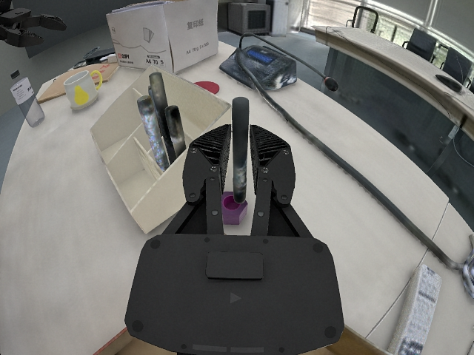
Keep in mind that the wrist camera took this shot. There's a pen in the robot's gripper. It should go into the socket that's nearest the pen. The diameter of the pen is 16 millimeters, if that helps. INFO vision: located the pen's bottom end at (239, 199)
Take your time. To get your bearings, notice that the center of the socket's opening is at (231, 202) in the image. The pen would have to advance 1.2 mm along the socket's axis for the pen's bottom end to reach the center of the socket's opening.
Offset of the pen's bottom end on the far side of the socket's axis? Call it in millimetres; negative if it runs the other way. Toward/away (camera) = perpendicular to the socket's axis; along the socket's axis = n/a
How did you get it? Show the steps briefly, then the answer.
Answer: Bottom at (239, 199), socket at (231, 202)
Gap along the axis ≈ 1.2 mm
Pushed straight in, it lands at (239, 200)
Its miss has a component of 2.6 px away from the camera
Scale that way ≈ 0.65 px/mm
Offset = 2.6 / 0.65 = 4.0 mm
So: 4.0

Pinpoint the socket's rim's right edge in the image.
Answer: (240, 202)

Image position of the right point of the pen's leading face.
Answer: (245, 199)

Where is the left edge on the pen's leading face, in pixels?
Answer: (233, 199)

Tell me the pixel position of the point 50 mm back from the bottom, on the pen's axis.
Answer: (239, 174)

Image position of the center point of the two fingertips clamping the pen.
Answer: (240, 128)

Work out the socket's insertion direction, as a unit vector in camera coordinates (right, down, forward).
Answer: [-0.02, 0.64, 0.77]

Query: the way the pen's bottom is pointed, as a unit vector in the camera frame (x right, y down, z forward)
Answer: [0.00, 0.64, 0.77]

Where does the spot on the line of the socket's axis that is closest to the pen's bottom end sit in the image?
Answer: (231, 202)

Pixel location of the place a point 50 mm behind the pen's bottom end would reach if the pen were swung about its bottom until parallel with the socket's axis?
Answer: (240, 174)
